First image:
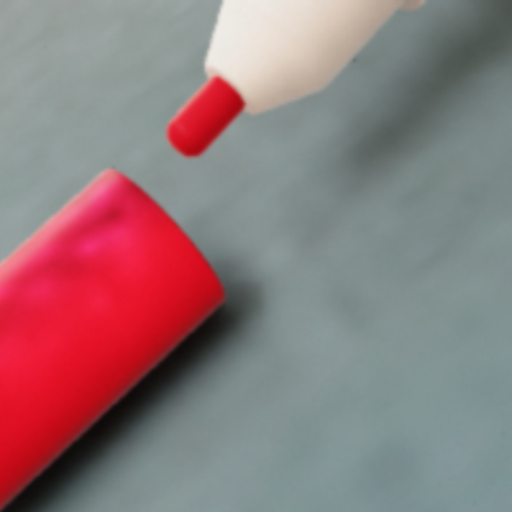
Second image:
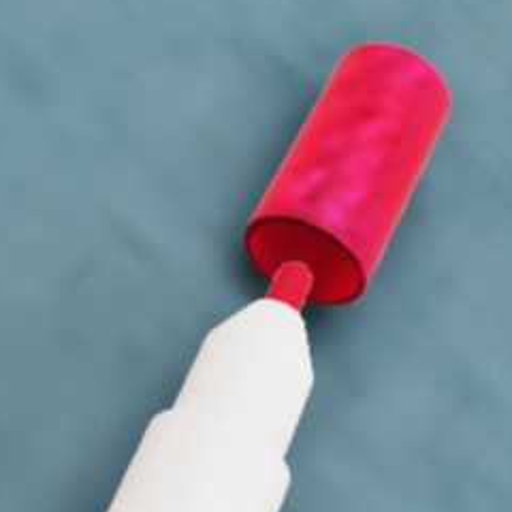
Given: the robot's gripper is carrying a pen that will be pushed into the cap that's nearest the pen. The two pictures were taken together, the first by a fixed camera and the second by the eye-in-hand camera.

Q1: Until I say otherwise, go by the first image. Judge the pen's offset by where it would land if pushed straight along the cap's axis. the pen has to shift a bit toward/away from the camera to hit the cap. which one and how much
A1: away, 4 mm

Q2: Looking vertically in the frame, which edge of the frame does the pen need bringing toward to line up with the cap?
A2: The bottom edge

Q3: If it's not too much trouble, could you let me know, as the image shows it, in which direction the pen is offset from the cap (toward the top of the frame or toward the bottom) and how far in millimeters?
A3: Toward the top of the frame, 5 mm

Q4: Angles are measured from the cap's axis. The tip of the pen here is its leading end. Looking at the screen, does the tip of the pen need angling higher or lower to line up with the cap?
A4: Higher
